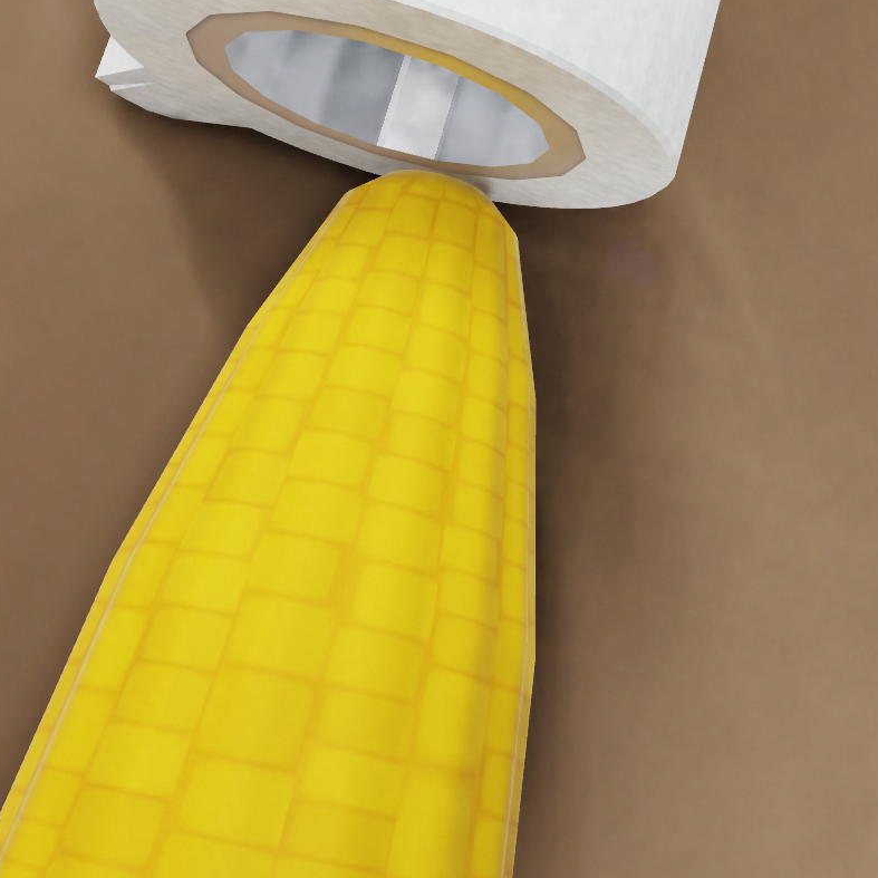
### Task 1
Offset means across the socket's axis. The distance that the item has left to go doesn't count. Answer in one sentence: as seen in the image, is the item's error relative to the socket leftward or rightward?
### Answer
Its error is rightward.

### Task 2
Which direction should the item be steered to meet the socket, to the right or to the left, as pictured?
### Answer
It should be steered to the left.

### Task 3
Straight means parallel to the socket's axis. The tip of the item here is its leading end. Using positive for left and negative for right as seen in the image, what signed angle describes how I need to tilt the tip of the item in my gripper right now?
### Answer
-1.7°

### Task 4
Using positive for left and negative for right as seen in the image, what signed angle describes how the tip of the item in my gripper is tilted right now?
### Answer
1.7°

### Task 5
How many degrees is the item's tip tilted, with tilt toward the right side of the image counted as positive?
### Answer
-1.7°

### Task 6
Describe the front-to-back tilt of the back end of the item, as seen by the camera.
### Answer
Leaning toward the camera

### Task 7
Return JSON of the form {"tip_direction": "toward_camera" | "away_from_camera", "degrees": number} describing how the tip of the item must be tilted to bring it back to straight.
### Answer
{"tip_direction": "toward_camera", "degrees": 6.8}

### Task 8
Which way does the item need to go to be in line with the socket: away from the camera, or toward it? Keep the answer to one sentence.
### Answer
It needs to go toward the camera.

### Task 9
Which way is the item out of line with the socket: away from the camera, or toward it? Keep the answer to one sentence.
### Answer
It is out of line away from the camera.
